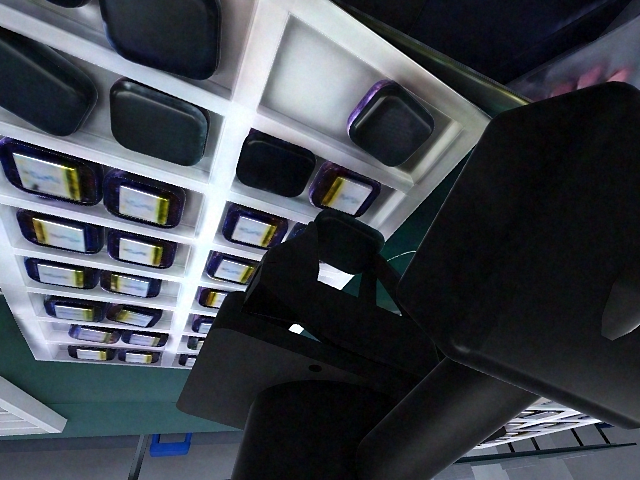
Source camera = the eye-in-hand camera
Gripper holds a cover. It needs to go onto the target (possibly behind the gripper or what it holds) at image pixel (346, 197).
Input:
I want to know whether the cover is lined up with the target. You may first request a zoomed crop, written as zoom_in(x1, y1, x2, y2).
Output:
zoom_in(240, 140, 400, 300)
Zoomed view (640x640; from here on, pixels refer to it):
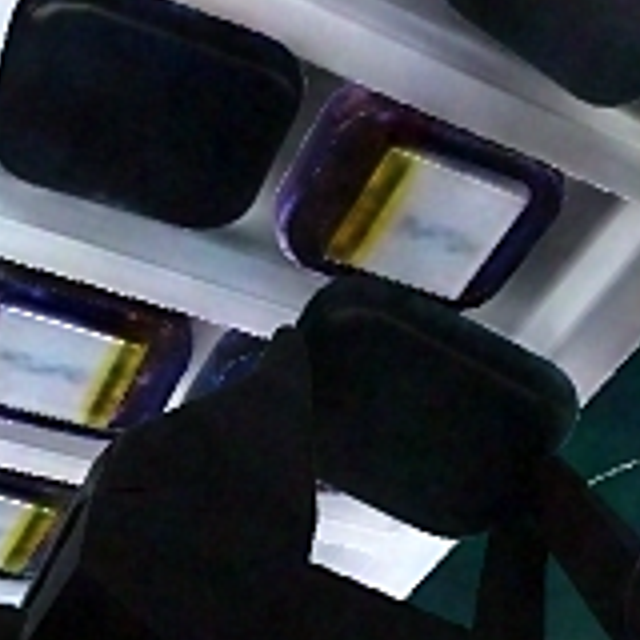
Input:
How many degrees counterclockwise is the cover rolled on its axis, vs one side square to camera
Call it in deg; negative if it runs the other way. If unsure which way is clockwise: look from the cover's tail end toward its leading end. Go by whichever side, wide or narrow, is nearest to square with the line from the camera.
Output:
-24
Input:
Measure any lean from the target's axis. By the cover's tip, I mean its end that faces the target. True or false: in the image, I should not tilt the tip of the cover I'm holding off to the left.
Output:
False
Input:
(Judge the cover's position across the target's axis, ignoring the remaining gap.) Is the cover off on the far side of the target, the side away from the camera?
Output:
Yes
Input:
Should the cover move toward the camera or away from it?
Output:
toward
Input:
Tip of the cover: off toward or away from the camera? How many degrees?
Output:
Away, 17°
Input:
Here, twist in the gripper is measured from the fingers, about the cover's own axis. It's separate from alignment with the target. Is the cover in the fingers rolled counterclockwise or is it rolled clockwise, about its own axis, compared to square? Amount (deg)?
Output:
counterclockwise, 1 degree
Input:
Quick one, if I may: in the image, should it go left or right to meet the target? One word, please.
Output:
right
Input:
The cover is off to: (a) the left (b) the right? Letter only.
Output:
a
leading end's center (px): (411, 413)
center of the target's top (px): (426, 229)
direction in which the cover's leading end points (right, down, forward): [0.13, -0.54, 0.83]
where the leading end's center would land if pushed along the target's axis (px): (378, 258)
